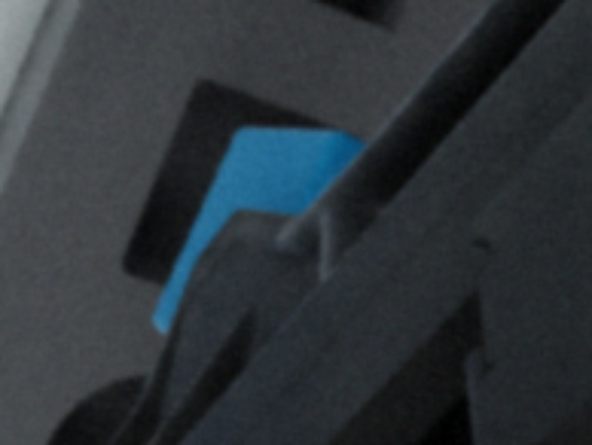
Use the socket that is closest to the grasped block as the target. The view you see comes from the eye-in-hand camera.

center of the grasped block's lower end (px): (288, 265)
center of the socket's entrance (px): (252, 206)
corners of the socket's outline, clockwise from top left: (198, 75), (379, 144), (303, 331), (117, 271)
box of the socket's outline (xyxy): [117, 75, 379, 331]
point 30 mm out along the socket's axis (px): (300, 256)
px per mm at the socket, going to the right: 5.2
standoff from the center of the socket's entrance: 3.85 cm
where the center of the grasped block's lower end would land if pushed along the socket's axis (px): (227, 198)
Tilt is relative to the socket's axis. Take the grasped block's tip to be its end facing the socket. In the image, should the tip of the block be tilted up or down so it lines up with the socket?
up
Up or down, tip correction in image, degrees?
Up 12°
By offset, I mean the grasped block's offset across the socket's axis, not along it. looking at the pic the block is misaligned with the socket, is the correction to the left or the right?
to the right
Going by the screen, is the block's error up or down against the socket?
The error is up on the screen.
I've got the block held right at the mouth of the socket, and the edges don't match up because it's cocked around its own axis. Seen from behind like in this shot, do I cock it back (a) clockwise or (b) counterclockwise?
b
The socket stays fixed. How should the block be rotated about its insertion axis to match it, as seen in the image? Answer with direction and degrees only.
counterclockwise 6 degrees
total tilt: 12 deg
